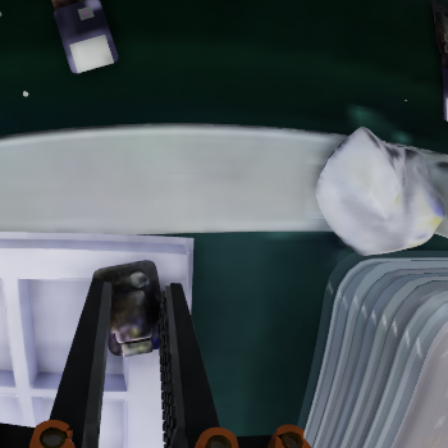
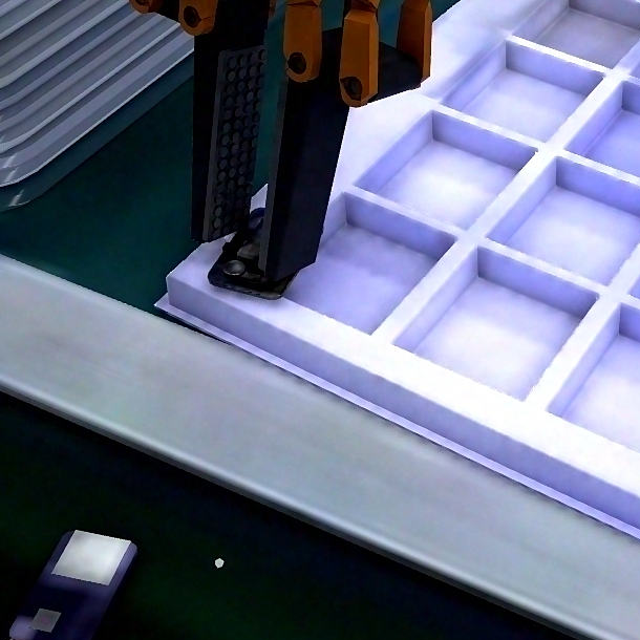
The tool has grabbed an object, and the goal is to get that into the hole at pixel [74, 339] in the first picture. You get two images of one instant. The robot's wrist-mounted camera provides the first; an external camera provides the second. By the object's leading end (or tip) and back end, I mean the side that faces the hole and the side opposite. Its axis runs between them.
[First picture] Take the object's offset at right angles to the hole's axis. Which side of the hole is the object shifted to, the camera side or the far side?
The camera side, 18 mm.

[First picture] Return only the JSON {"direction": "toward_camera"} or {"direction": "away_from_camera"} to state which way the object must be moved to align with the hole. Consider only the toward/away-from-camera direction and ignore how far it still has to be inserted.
{"direction": "away_from_camera"}

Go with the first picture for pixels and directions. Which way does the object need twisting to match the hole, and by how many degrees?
Clockwise, 12°

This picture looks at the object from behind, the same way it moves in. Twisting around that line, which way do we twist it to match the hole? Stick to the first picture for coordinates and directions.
Clockwise.

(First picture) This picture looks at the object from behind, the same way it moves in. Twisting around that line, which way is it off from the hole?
Counterclockwise.

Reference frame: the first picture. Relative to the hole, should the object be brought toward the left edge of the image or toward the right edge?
It should be brought toward the left edge.

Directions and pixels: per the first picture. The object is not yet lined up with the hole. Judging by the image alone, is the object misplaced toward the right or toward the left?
Toward the right

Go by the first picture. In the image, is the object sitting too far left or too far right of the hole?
Right
